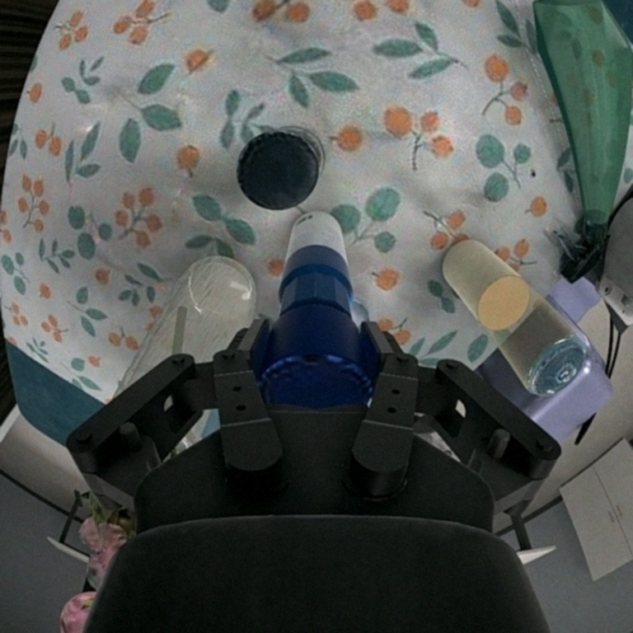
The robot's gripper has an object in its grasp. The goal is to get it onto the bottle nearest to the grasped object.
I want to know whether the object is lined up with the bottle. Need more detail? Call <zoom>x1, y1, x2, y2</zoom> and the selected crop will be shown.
<zoom>220, 240, 410, 430</zoom>
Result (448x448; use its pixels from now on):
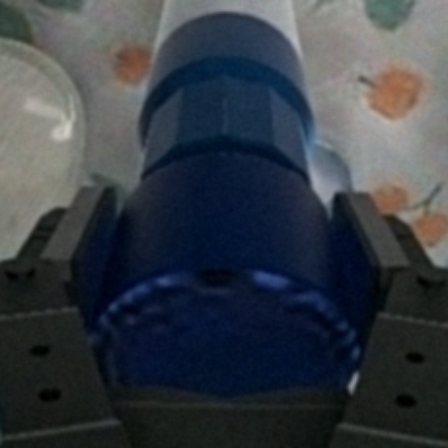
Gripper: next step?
Swing the object's back end 4° to the near side, pivoting on its leading end. Then slide it straight on.
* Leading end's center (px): (224, 241)
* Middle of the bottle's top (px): (224, 214)
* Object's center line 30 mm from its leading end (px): (222, 348)
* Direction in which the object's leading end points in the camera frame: [0.00, -0.60, 0.80]
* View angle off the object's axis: 41°
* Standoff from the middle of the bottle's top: 9.2 mm
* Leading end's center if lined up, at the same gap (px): (224, 239)
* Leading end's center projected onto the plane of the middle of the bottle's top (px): (224, 216)
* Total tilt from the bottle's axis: 4°
